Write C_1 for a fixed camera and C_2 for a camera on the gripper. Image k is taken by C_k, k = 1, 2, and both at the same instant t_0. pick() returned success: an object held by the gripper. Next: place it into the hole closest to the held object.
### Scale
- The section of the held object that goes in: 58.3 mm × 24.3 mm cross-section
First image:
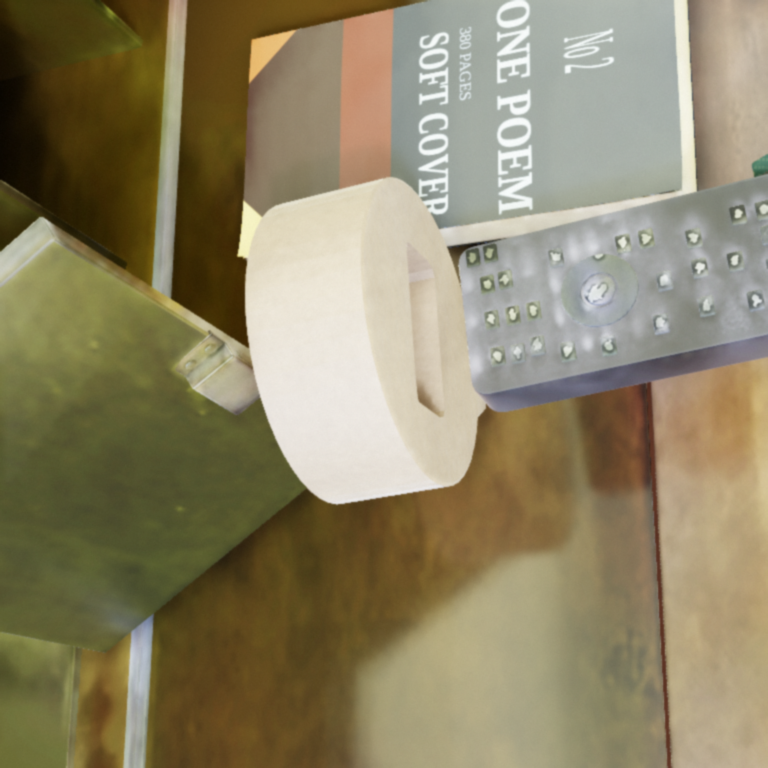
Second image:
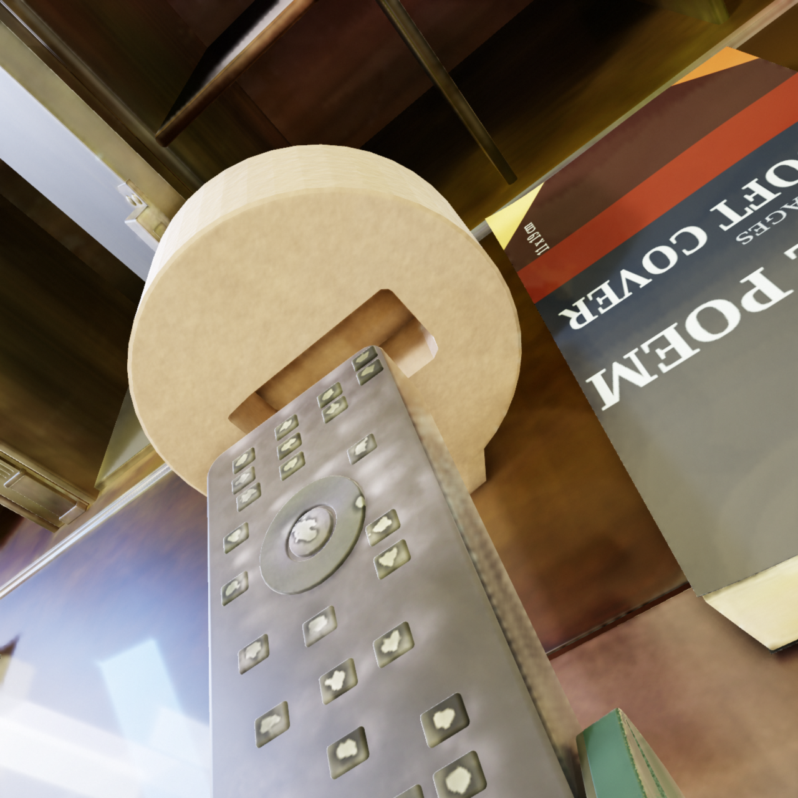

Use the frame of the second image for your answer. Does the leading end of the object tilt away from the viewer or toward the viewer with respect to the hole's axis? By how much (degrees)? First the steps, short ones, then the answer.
If it were straight, the object would be seen about 36° from end-on
It's seen about 36° from end-on
Its tail end leans 36 - 36 = 0°
=> 0 deg
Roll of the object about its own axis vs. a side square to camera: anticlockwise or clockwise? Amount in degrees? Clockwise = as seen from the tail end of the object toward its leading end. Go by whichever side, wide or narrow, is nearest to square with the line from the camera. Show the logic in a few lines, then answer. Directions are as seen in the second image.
Across its leading end, its midline runs from (239, 481) to (393, 367)
Square to the camera, that would run from (215, 449) to (409, 403)
So it's rolled about 28° anticlockwise
=> anticlockwise, 28 deg
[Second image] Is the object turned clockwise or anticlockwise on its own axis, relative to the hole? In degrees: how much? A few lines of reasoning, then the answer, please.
Across its leading end, its midline runs from (239, 481) to (393, 367)
Matched to the hole, that would run from (242, 484) to (390, 364)
So it's rolled about 3° clockwise
=> clockwise, 3 deg
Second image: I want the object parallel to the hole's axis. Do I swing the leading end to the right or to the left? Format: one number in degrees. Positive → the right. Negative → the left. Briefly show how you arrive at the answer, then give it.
Leading end at (314, 426)
50 mm back along its center line: (345, 561)
If it were straight, that would be at (331, 562)
The difference has a component of 13.8 px to the right
At about 4.73 px/mm, that's 13.8 / 4.73 = 2.9 mm
Its tail end leans asin(2.9 / 50) = 3° that way, so its leading end points to the left
=> 3
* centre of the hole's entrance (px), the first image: (425, 331)
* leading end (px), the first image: (473, 333)
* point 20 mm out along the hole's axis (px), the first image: (476, 320)
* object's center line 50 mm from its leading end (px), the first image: (609, 302)
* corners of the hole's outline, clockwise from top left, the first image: (406, 239), (433, 267), (445, 421), (417, 400)
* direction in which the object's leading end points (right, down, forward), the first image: [-0.93, 0.21, 0.30]
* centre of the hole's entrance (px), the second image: (334, 383)
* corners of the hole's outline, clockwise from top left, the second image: (223, 416), (386, 284), (445, 350), (289, 468)
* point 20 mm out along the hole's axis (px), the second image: (341, 422)
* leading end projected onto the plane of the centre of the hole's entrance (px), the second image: (309, 387)
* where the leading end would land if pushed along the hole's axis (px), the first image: (422, 343)
